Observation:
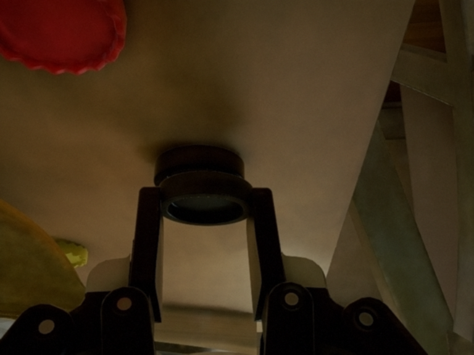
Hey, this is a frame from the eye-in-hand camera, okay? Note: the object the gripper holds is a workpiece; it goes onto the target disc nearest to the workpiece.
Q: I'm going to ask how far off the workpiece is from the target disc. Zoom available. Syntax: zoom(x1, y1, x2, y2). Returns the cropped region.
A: zoom(120, 70, 330, 280)
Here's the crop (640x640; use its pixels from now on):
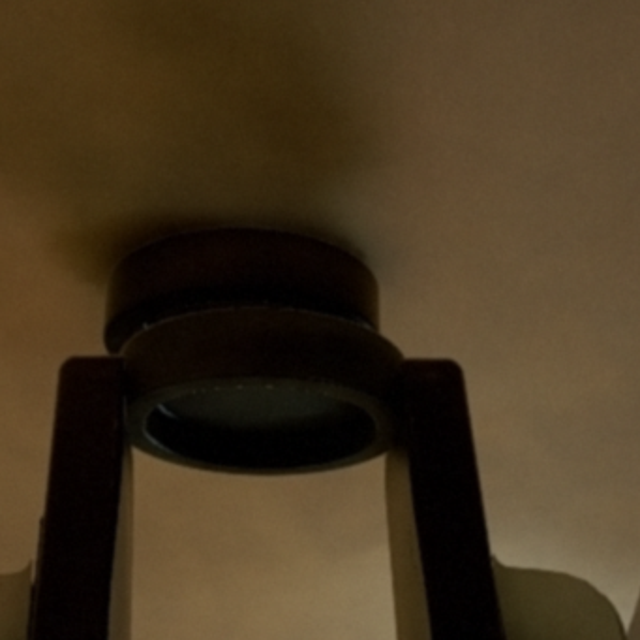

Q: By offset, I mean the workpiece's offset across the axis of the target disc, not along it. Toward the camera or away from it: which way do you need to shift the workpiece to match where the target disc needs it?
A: Away

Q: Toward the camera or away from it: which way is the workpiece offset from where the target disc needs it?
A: Toward

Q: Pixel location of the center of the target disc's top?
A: [242, 348]

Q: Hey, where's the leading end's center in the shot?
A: [263, 365]

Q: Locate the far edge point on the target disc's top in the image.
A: [242, 401]

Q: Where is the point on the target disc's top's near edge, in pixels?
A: [242, 287]

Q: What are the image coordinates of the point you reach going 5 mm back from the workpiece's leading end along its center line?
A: [262, 409]

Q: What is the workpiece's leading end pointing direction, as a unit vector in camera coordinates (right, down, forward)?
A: [0.00, -0.91, 0.41]

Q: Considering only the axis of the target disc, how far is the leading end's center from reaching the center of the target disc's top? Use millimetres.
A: 4.8 mm

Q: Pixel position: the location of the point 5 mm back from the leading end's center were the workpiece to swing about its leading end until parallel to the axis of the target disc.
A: [262, 408]

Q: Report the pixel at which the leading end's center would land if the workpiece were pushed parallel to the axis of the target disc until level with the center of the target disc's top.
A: [263, 325]

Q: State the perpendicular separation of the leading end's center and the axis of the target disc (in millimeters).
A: 6.8 mm
